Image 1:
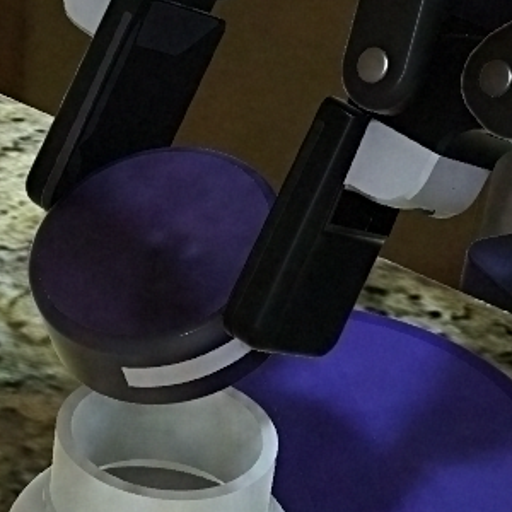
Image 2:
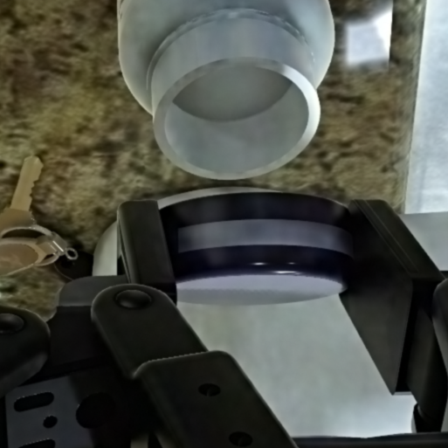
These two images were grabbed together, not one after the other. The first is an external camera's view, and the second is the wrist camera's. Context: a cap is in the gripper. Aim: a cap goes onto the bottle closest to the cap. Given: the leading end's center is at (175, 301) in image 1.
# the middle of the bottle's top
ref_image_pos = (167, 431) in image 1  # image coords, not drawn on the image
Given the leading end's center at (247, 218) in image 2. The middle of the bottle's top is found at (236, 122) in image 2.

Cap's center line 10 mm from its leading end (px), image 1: (161, 260)
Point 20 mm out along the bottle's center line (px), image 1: (181, 327)
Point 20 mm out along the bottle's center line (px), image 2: (246, 191)
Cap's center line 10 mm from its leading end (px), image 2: (249, 267)
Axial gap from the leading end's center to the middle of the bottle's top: 26 mm
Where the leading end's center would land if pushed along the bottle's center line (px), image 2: (235, 129)
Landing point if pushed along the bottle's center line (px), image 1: (158, 435)
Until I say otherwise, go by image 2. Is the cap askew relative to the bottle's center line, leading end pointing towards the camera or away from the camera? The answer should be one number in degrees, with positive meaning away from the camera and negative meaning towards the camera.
-26
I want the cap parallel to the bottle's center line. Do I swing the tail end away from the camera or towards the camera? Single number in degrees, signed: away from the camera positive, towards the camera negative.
-26
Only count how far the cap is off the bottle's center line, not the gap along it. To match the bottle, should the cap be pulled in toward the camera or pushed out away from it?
Pulled in
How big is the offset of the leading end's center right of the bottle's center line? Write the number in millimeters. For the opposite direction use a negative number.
0
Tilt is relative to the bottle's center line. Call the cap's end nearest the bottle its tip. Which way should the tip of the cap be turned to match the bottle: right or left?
Left
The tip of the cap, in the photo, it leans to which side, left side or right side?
right
